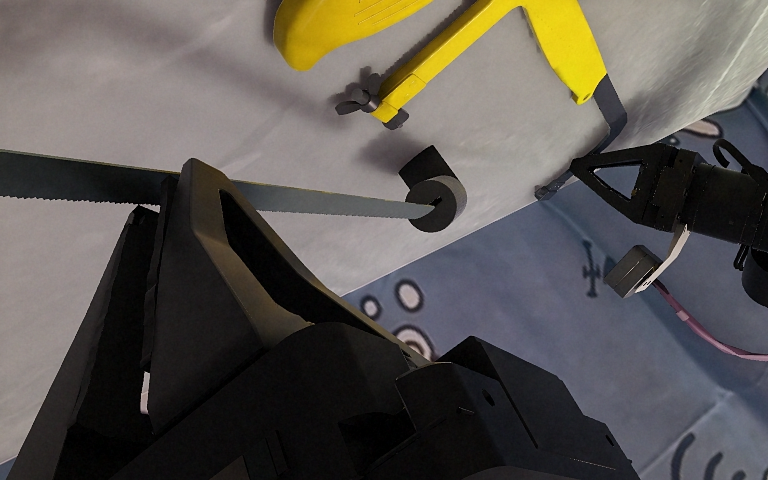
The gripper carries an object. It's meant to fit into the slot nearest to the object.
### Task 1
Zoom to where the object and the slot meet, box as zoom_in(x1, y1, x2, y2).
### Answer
zoom_in(370, 180, 470, 280)
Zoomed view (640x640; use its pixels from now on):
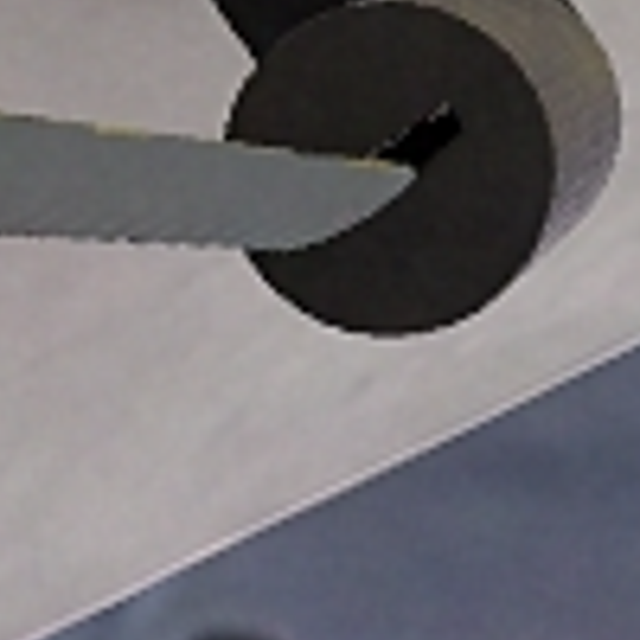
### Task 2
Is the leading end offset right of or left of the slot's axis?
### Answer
Right
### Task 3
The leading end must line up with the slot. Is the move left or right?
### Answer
Left
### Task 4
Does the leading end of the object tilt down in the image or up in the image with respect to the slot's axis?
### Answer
Down
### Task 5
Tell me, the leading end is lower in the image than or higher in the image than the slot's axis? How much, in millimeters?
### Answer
Lower, 0.6 mm
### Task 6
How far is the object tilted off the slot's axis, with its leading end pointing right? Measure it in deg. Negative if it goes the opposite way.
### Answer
8
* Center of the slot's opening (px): [386, 170]
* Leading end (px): [367, 211]
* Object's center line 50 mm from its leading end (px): [150, 191]
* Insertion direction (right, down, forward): [0.21, -0.13, 0.97]
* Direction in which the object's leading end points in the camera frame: [0.35, -0.01, 0.94]
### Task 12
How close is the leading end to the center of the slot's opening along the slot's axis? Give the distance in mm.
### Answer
Can't tell exactly from nearly end-on: probably 7 to 47 mm. A side view would settle it.
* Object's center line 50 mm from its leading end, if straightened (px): [255, 282]
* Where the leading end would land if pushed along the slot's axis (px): [420, 178]
